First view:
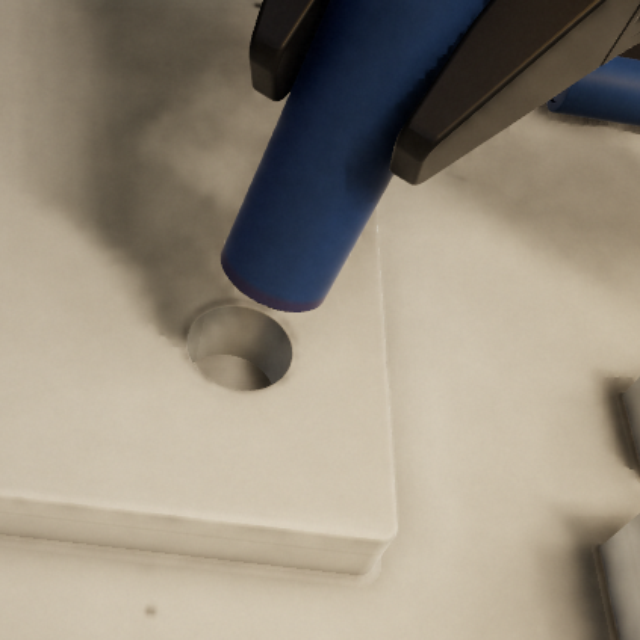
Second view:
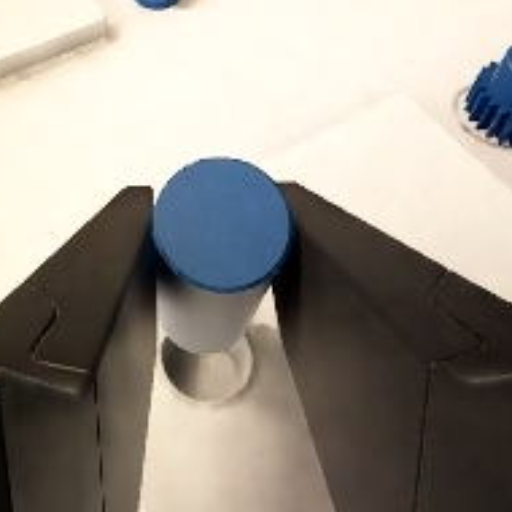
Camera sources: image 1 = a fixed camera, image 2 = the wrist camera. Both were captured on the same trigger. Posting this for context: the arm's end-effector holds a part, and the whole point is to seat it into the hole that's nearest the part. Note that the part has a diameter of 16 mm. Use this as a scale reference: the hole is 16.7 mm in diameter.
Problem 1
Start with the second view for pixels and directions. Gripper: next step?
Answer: Tilt the part's upper end 15° away from the camera, pivoting on its lower end. Shift the part 2.4 mm right. Then slide it straight in.
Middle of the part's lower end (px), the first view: (272, 276)
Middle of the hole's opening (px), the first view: (240, 346)
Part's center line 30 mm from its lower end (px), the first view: (365, 86)
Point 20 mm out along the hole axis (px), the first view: (263, 261)
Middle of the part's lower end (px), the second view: (203, 305)
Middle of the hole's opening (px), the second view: (206, 355)
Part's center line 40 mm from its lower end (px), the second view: (218, 242)
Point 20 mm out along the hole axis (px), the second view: (217, 307)
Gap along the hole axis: 19.3 mm
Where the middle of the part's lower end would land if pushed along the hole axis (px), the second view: (194, 352)
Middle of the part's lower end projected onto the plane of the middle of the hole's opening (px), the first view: (249, 356)
